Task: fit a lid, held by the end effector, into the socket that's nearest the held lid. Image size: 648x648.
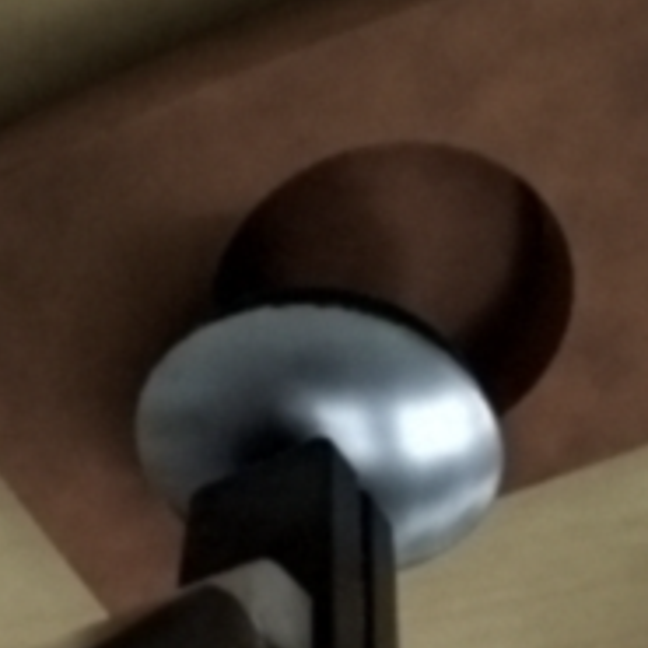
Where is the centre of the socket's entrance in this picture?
(396, 314)

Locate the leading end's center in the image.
(323, 419)

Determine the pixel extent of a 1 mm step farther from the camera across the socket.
5.9

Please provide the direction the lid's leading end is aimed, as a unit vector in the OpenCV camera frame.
[0.15, -0.71, 0.69]

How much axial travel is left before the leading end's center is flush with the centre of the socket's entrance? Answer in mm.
6 mm

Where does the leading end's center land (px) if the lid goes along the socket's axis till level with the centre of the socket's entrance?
(318, 394)

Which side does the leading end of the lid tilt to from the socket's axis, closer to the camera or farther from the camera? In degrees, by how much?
1.2 degrees closer

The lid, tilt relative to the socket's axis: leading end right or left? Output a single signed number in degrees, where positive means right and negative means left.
13.6

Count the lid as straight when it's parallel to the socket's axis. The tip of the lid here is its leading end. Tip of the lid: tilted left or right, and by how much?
Right by 13.6°

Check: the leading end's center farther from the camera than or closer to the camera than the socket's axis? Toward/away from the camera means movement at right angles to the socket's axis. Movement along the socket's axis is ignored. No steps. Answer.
Farther

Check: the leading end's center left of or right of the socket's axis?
Left

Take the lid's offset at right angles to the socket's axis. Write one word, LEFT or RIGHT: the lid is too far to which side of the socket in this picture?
LEFT
